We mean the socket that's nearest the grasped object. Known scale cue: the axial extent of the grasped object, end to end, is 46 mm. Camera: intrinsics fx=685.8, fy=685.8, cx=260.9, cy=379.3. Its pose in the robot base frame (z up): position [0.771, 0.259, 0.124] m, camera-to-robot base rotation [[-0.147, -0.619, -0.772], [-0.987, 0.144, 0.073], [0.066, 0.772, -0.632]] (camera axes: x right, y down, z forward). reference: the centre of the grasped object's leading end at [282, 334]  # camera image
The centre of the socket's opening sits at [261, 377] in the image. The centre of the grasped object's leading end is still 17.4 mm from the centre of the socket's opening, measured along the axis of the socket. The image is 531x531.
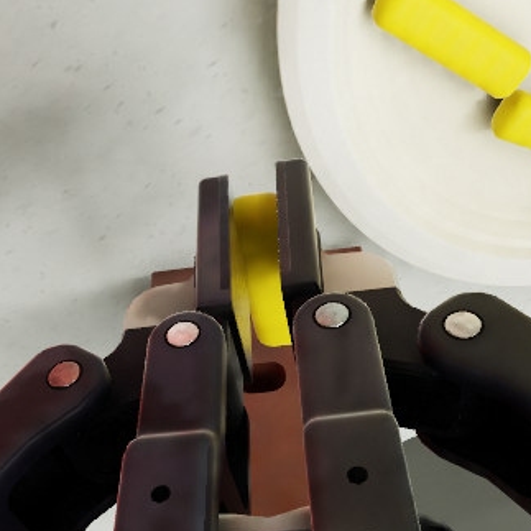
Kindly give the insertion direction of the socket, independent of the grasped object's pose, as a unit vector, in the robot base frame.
[-1.00, 0.00, 0.00]
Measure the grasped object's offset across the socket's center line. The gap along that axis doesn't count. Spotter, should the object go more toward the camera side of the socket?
No
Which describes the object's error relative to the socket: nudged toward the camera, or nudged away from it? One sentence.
It's nudged toward the camera.
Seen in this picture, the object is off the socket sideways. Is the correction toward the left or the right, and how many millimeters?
Toward the left, 7.6 mm
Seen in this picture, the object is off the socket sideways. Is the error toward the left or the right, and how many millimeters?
Toward the right, 7.6 mm
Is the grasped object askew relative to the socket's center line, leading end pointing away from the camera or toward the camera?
away
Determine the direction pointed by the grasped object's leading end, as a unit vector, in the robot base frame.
[-0.99, -0.01, -0.15]
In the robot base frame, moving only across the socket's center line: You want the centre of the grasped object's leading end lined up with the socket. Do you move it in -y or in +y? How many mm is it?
+y, 7.8 mm
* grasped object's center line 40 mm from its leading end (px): [258, 224]
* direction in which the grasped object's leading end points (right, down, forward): [0.14, 0.50, 0.86]
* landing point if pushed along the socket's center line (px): [290, 377]
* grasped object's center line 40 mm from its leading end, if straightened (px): [258, 204]
